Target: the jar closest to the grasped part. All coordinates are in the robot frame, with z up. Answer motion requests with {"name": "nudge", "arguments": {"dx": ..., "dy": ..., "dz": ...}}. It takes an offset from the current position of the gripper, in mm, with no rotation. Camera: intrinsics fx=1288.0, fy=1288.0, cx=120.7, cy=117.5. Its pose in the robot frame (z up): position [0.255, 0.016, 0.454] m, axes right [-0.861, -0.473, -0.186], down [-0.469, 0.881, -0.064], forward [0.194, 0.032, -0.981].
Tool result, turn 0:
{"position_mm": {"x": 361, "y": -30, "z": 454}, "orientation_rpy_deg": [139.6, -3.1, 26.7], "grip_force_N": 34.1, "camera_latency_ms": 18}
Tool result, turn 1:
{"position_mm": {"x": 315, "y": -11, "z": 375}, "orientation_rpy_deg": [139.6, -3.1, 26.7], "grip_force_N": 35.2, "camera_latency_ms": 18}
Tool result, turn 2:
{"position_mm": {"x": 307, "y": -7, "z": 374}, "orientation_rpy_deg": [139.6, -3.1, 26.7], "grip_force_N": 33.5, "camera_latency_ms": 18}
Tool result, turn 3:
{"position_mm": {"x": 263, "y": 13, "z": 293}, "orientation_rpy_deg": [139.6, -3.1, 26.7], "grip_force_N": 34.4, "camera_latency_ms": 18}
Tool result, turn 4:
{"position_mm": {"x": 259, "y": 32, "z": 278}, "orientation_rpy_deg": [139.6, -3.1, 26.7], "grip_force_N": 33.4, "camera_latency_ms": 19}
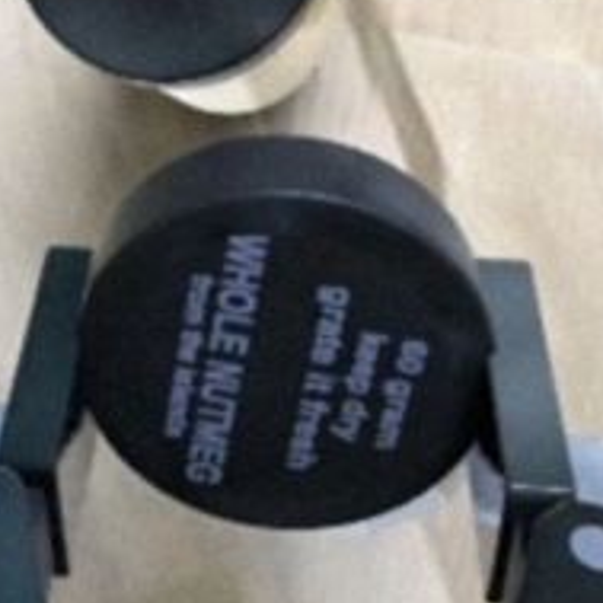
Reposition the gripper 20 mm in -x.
{"name": "nudge", "arguments": {"dx": -20, "dy": 0, "dz": 0}}

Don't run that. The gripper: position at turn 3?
{"x": 263, "y": 13, "z": 293}

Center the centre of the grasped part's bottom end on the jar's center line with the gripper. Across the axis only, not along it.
{"name": "nudge", "arguments": {"dx": -12, "dy": 6, "dz": 0}}
